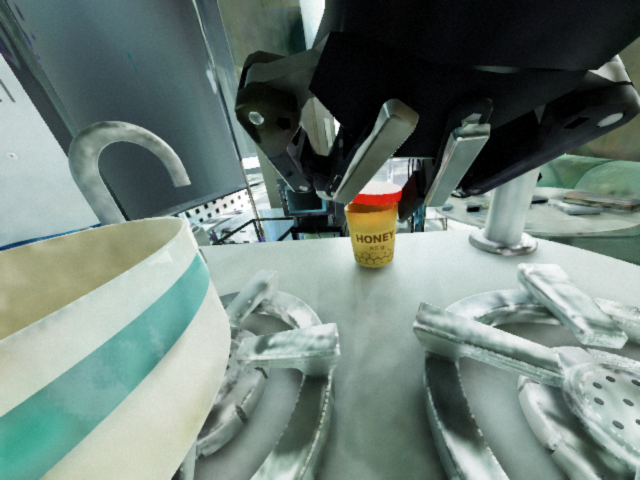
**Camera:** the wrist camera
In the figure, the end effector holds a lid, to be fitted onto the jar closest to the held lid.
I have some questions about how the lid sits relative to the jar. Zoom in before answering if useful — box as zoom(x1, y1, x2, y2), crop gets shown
zoom(330, 160, 430, 260)
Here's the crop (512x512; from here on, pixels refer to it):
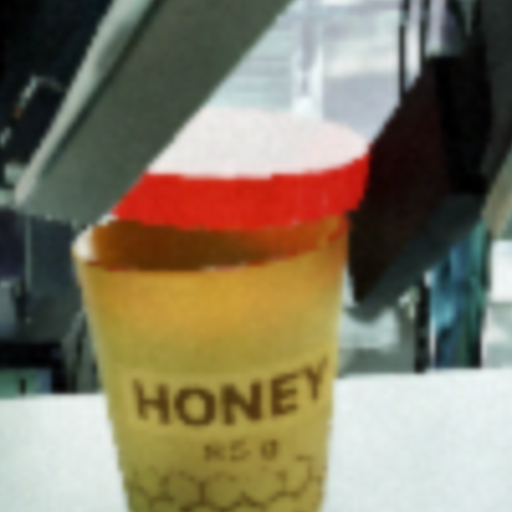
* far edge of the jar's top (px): (204, 194)
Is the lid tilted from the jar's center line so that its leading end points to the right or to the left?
left
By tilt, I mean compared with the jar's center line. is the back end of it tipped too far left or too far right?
right
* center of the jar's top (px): (206, 228)
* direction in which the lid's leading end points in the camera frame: [0.02, 0.89, 0.46]
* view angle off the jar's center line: 74°
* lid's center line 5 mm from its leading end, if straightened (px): (202, 153)
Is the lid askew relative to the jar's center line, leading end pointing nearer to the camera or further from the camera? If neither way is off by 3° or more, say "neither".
neither
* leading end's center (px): (204, 183)
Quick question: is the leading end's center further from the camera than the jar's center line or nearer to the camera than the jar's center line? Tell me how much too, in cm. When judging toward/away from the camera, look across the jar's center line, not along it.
Unclear from this view: somewhere between 0.70 cm nearer and 0.70 cm further. I'd look again from closer, or from another side.
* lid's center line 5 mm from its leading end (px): (207, 153)
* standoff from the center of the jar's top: 0.77 cm
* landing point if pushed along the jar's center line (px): (206, 228)
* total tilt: 8°
